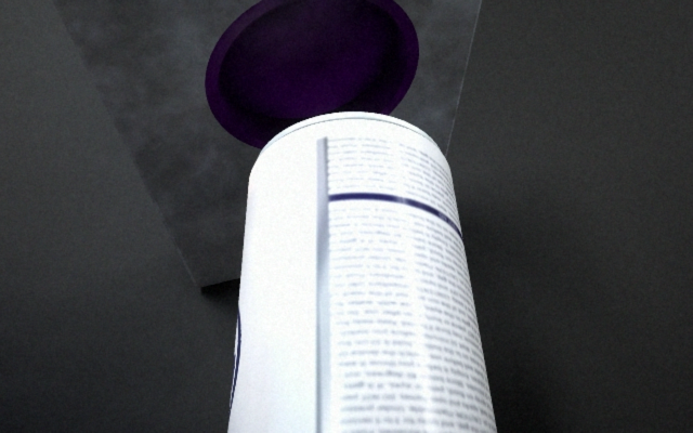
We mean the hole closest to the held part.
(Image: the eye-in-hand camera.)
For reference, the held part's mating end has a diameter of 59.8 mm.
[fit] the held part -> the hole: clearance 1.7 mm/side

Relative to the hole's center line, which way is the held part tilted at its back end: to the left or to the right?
left

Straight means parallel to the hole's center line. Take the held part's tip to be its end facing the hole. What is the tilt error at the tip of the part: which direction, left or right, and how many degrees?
Right, 13°

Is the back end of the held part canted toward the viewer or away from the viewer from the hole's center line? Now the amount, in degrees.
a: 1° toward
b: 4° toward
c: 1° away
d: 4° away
b

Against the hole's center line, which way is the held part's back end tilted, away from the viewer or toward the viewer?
toward

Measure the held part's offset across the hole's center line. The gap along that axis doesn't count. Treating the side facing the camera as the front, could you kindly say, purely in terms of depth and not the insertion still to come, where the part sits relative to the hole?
Behind it

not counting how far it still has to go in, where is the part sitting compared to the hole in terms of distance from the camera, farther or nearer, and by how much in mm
farther, 6.5 mm

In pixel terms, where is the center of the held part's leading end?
(349, 179)

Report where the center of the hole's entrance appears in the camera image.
(315, 80)

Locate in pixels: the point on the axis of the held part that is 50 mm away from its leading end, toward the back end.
(356, 334)

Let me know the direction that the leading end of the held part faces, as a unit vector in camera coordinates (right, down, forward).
[-0.03, -0.82, 0.58]

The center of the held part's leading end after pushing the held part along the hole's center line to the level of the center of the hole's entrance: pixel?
(320, 93)
